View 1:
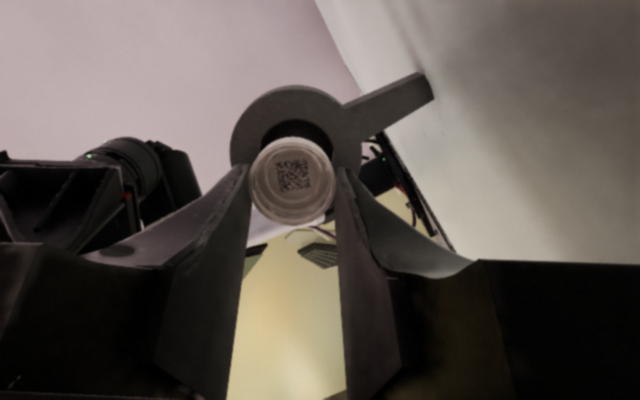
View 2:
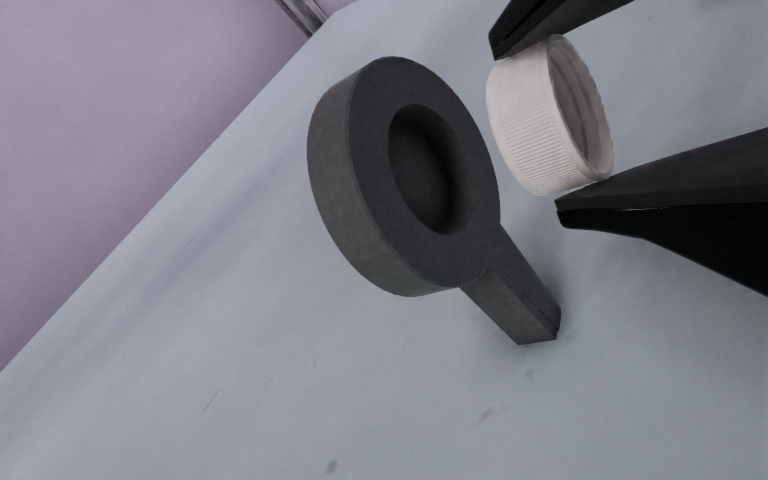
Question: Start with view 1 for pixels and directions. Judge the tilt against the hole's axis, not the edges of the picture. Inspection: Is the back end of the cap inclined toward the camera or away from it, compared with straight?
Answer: The back end is inclined 3° toward the camera.
